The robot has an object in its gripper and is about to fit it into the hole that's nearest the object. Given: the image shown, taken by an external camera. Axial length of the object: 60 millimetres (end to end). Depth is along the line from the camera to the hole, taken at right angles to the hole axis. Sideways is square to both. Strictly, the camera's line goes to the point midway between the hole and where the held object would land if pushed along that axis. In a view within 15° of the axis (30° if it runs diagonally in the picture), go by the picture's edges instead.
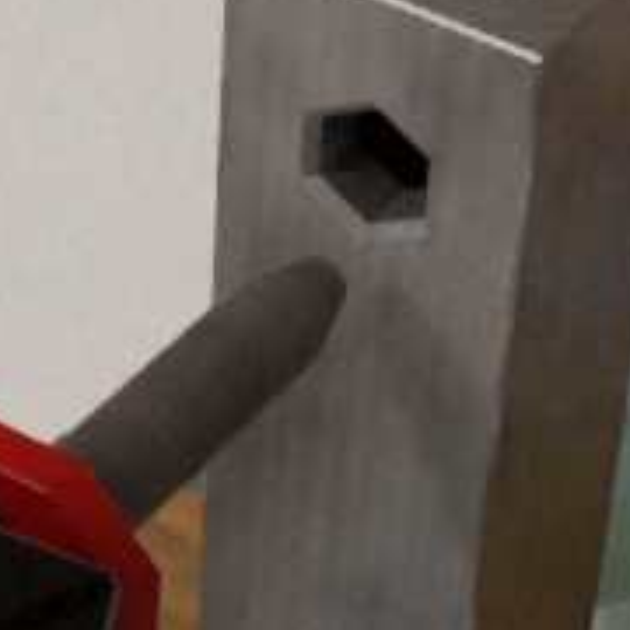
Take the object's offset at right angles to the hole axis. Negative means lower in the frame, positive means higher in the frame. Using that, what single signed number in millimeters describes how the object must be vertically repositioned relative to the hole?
+2.8 mm
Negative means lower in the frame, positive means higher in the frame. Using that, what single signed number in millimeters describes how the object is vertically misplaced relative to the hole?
-2.8 mm
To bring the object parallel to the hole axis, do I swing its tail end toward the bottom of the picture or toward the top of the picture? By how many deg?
down, 1°
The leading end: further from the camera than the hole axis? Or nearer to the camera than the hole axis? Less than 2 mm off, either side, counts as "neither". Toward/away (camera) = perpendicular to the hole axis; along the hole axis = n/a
further
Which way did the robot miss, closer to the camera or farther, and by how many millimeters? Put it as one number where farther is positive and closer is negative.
+3.8 mm
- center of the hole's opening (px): (366, 173)
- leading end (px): (323, 280)
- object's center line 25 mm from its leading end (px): (50, 529)
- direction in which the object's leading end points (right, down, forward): [0.42, -0.49, 0.76]
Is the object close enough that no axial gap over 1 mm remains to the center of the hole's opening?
no
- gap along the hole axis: 4.5 mm
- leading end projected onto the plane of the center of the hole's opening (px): (366, 240)
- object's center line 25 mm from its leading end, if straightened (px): (51, 534)
